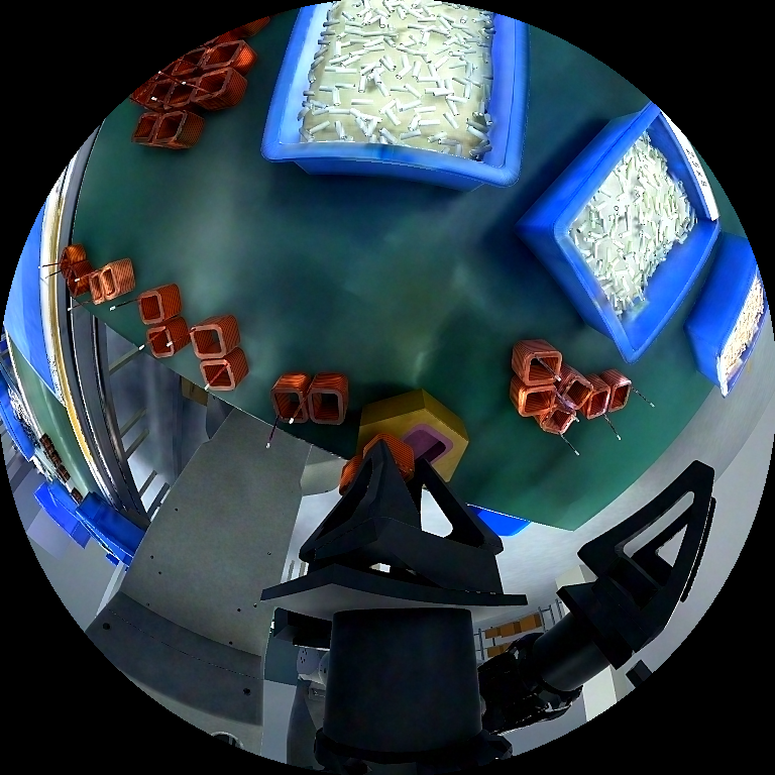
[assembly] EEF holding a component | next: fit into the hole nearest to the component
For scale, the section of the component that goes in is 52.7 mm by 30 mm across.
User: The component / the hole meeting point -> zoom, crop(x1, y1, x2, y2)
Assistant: crop(230, 280, 490, 540)
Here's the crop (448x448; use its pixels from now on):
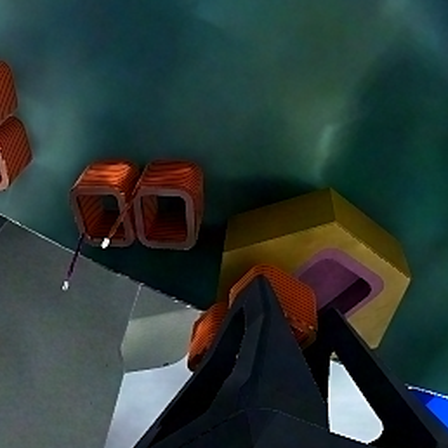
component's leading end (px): (251, 311)
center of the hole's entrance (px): (308, 307)
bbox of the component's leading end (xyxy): [187, 257, 320, 355]
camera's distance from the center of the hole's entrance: 20.5 cm
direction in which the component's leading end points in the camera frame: [0.00, -0.52, 0.86]
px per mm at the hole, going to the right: 2.3
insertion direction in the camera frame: [0.01, -0.51, 0.86]
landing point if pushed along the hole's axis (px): (252, 299)
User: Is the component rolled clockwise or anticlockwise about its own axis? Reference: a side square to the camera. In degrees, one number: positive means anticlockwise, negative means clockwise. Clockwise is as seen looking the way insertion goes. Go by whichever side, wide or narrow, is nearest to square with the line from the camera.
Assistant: -36
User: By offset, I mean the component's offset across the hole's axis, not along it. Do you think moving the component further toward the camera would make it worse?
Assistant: Yes
